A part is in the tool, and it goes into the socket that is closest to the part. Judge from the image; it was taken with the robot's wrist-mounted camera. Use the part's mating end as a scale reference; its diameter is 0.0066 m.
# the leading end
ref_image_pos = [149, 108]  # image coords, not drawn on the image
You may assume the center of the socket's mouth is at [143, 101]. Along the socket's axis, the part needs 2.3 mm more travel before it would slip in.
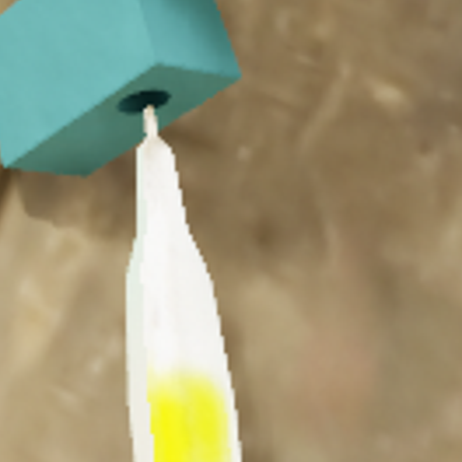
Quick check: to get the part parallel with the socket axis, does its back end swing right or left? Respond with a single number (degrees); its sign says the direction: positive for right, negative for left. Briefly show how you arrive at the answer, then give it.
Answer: Leading end at [149, 108]
50 mm back along its center line: [184, 428]
If it were straight, that would be at [239, 423]
The difference has a component of 54.1 px left
At about 6.77 px/mm, that's 54.1 / 6.77 = 8.0 mm
Its back end leans asin(8.0 / 50) = 9° that way, so its leading end points right
So: 9
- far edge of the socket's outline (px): [146, 112]
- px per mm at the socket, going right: 5.7
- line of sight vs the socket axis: 68°
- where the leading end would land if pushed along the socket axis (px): [145, 96]
